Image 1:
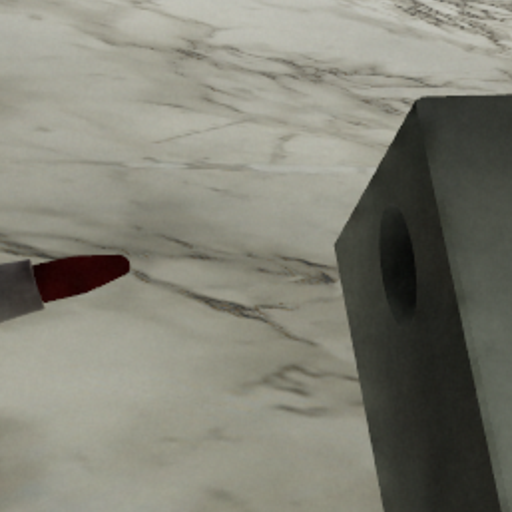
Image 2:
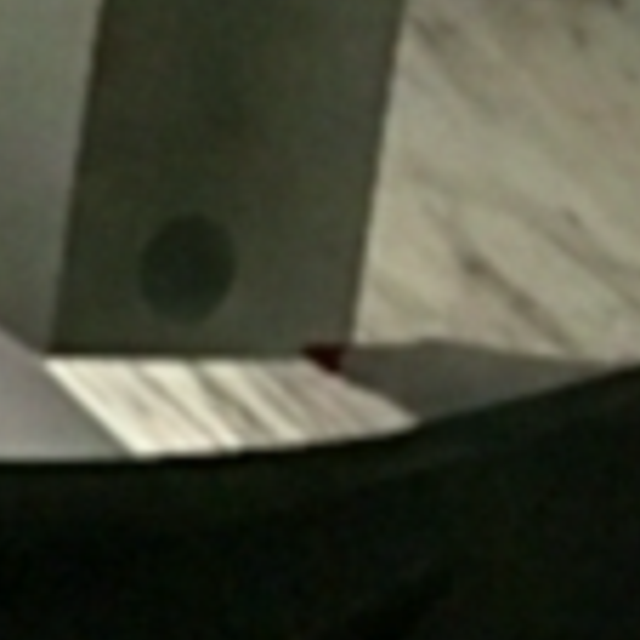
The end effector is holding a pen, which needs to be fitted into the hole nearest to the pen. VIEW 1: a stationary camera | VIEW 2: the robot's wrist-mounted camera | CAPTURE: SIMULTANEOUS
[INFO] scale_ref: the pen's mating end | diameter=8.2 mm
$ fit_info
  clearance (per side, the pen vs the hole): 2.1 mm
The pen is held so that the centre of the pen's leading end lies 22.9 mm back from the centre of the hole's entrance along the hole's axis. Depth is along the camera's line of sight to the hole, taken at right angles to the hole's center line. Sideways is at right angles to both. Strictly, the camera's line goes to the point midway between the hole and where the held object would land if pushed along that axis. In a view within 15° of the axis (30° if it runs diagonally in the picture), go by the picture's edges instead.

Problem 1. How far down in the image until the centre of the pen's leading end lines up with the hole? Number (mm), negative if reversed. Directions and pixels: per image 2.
-2.7

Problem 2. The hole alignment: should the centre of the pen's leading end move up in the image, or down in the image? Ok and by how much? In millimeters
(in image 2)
up, 2.7 mm

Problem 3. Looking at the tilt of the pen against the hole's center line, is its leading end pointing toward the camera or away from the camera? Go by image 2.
toward

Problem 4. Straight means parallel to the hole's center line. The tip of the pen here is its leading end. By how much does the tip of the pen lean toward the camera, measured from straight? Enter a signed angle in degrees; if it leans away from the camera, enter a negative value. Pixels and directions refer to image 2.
5°

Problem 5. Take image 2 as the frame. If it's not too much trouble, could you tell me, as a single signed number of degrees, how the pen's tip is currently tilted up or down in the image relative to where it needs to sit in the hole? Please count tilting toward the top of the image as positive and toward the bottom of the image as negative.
-9°

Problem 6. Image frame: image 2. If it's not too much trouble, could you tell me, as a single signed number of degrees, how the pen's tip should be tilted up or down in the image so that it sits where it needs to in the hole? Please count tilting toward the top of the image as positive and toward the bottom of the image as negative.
+9°

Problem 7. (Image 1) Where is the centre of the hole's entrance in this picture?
(397, 265)

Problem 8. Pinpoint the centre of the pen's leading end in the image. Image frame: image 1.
(129, 263)

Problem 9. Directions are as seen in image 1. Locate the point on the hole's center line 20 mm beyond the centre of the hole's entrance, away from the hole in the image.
(170, 290)

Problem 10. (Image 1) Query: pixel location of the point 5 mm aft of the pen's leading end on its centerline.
(64, 278)

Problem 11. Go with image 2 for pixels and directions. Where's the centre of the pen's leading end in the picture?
(304, 353)

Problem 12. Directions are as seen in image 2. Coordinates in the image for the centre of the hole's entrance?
(188, 269)

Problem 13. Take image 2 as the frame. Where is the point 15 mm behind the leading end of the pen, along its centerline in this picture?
(420, 378)

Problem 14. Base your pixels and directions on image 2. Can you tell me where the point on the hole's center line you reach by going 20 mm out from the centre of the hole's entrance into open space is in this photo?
(294, 317)

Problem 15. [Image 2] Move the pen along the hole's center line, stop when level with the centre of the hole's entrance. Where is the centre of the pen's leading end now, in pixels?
(181, 293)

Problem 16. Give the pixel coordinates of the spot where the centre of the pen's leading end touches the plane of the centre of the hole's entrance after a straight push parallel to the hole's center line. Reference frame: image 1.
(393, 238)
